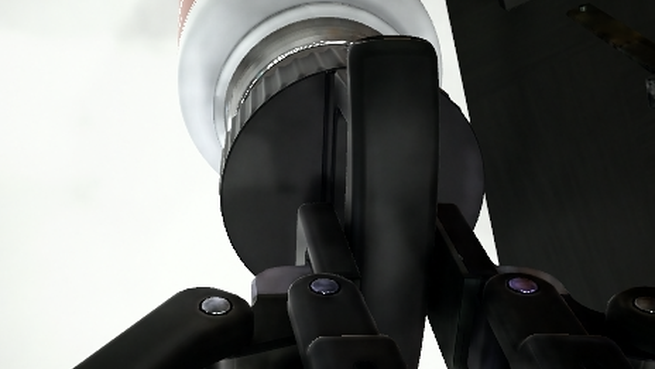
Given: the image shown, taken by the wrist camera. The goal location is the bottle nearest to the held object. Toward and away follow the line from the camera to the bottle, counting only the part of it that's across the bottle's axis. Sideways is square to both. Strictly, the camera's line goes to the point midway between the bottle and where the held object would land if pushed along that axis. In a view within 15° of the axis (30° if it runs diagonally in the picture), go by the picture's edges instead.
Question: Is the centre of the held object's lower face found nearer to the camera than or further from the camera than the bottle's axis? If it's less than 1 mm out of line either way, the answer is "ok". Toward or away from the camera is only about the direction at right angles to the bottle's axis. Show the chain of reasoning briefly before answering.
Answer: Leading end at (340, 165), bottle at (327, 132)
Gap along the axis ≈ 15.3 mm
Pushed straight on, it lands at (331, 142)
Its miss has a component of 10.6 px further from the camera
Scale that way ≈ 2.97 px/mm
Offset = 10.6 / 2.97 = 3.6 mm
Answer: further
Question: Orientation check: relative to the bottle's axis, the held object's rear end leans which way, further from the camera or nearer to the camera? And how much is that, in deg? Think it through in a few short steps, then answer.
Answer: If it were straight, the held object would be seen about 30° from end-on
It's seen about 23° from end-on
Its rear end leans 30 - 23 = 7° nearer to the camera, so its leading end points further from the camera
Answer: 7° nearer
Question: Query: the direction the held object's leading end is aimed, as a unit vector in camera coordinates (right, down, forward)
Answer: [-0.03, -0.40, 0.92]
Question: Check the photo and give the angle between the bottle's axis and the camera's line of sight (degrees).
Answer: 27
